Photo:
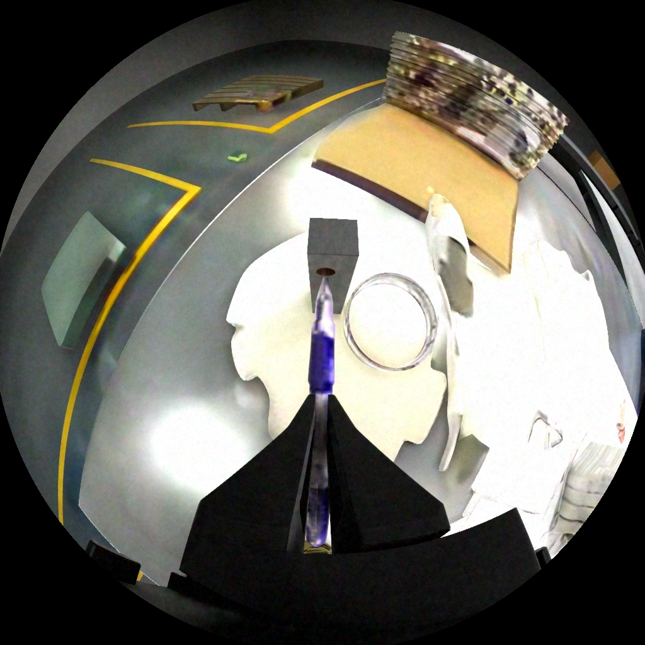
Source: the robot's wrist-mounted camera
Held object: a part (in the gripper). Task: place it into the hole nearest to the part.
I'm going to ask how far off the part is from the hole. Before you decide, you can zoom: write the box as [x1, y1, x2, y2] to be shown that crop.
[270, 250, 370, 350]
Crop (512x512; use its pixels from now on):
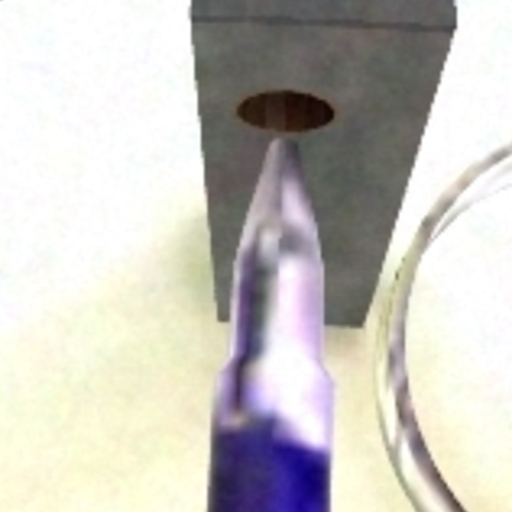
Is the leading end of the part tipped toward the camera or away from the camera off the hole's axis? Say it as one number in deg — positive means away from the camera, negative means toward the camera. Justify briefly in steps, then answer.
If it were straight, the part would be seen about 64° from end-on
It's seen about 65° from end-on
Its back end leans 65 - 64 = 1° away from the camera, so its leading end points toward the camera
So: -1
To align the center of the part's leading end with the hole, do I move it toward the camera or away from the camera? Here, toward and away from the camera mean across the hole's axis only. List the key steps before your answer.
Leading end at x=283, y=143, hole at x=285, y=113
Gap along the axis ≈ 2.0 mm
Pushed straight in, it lands at x=284, y=126
Its miss has a component of 13.5 px away from the camera
Scale that way ≈ 4.28 px/mm
Offset = 13.5 / 4.28 = 3.2 mm
So: toward
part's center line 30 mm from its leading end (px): x=274, y=420
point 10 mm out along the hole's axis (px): x=282, y=200
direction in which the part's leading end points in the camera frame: [0.03, -0.97, 0.25]
